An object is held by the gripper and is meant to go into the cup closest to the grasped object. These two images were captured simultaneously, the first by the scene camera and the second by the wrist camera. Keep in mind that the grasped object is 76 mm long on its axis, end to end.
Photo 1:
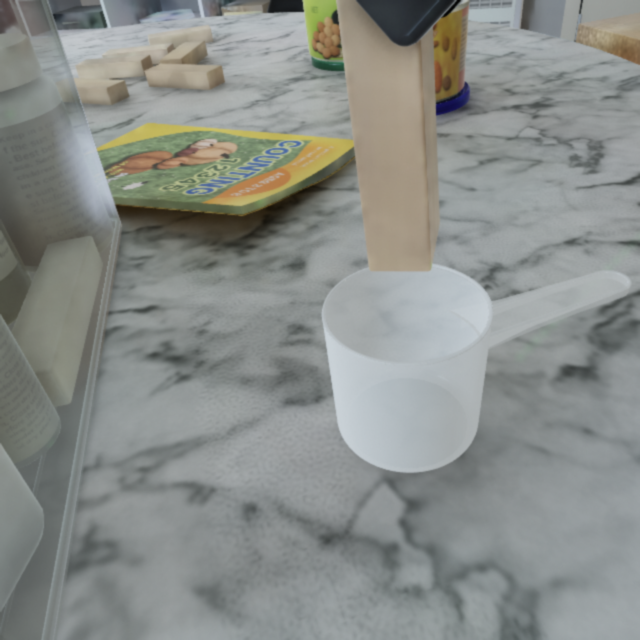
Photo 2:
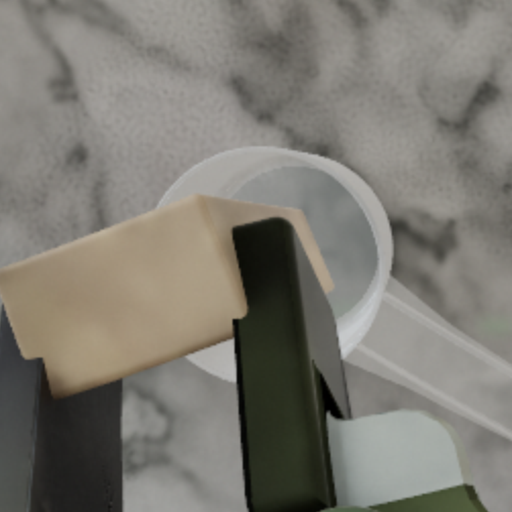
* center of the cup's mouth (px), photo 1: [405, 306]
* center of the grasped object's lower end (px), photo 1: [406, 247]
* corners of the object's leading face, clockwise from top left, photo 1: [384, 225], [440, 224], [431, 273], [368, 272]
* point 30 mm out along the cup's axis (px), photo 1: [404, 209]
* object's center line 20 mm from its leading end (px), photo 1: [400, 174]
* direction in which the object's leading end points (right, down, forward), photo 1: [0.16, 0.80, 0.58]
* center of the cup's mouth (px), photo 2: [260, 268]
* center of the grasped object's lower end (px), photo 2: [252, 274]
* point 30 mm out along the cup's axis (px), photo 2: [228, 286]
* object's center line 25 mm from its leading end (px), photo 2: [221, 281]
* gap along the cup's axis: 18.0 mm
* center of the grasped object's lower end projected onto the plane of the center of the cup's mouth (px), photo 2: [270, 264]
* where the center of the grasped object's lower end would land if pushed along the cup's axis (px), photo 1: [406, 302]

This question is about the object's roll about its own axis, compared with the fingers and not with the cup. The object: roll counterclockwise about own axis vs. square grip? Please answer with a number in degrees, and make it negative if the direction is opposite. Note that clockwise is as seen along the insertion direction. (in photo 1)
8

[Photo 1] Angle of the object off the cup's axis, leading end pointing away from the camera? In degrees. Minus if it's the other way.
-2

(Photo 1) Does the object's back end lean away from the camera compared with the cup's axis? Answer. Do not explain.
yes

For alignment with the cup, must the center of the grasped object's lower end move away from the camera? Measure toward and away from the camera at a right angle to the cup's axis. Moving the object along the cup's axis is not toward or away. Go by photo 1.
no

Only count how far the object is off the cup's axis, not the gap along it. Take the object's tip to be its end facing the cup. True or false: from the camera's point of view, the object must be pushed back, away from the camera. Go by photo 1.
False

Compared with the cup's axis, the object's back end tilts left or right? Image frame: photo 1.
left

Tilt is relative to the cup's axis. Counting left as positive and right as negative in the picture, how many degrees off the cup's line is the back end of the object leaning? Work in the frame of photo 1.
3°

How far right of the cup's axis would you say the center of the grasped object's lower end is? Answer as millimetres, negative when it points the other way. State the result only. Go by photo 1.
0.3

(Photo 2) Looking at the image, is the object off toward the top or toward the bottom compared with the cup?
It's off toward the top of the image.

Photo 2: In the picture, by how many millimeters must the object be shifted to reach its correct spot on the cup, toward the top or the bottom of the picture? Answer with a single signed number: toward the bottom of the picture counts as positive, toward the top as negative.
+0.7 mm
